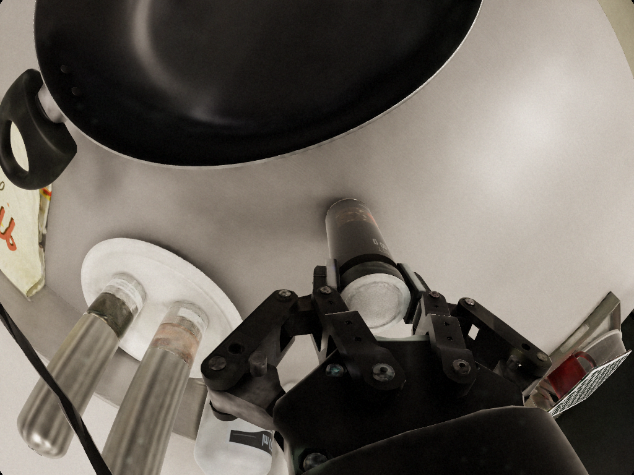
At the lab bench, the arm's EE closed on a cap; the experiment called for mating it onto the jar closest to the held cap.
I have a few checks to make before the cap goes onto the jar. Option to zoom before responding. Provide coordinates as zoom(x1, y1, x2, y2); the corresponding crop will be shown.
zoom(320, 220, 450, 350)
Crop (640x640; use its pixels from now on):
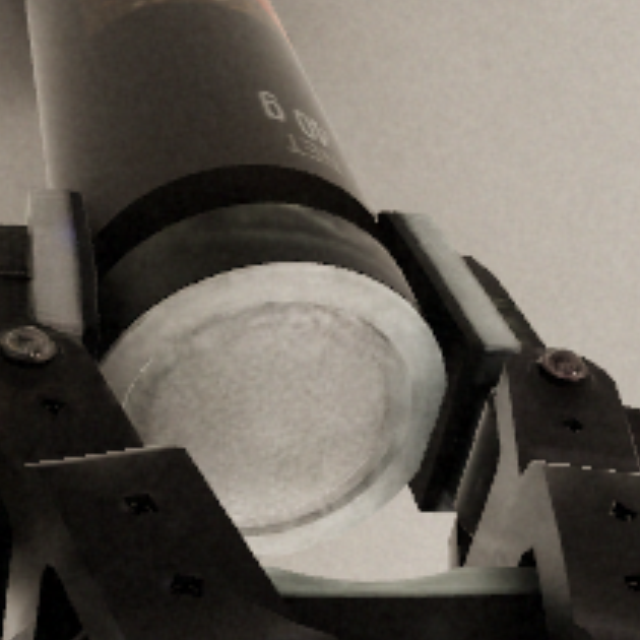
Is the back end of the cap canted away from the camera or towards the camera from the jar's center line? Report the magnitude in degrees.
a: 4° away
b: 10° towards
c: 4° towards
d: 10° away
c
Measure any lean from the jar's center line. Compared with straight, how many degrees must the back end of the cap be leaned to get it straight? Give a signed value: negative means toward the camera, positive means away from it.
+4°
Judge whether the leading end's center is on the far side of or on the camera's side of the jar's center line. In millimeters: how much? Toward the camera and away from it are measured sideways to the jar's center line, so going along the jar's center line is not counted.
Camera's side, 0.1 mm
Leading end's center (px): (245, 357)
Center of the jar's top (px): (232, 307)
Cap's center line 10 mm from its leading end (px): (261, 410)
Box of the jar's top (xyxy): [66, 165, 392, 430]
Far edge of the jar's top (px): (264, 423)
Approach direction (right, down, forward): [-0.02, -0.47, 0.88]
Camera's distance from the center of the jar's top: 16.1 cm
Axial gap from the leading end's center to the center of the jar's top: 9.4 mm
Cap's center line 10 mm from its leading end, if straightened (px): (261, 415)
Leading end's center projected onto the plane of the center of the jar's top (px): (231, 307)
